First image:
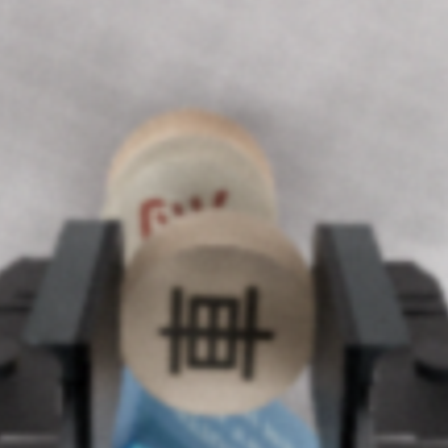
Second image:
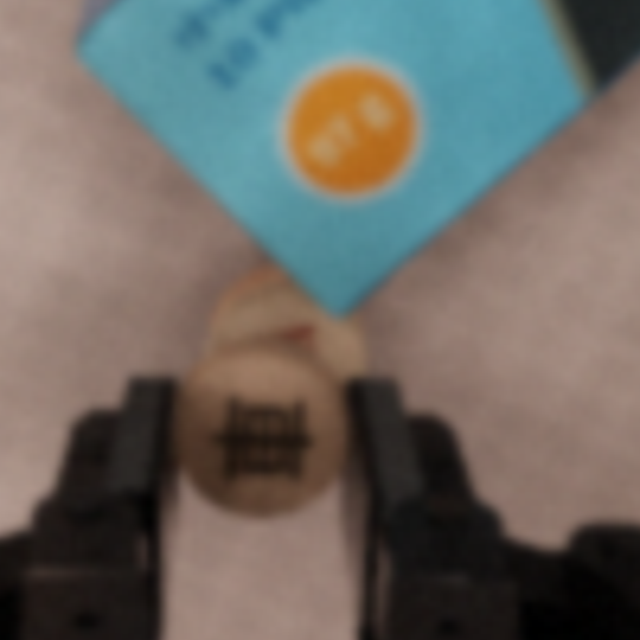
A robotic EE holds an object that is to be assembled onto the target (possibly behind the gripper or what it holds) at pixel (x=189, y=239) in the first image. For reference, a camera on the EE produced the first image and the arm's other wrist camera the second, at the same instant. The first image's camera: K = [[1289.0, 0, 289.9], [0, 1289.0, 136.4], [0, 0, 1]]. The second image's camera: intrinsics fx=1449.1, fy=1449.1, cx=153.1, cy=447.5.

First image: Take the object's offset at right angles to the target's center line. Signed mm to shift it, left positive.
4 mm

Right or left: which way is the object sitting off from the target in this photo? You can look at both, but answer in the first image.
right

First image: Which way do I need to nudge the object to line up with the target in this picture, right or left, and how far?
Left, 4 mm
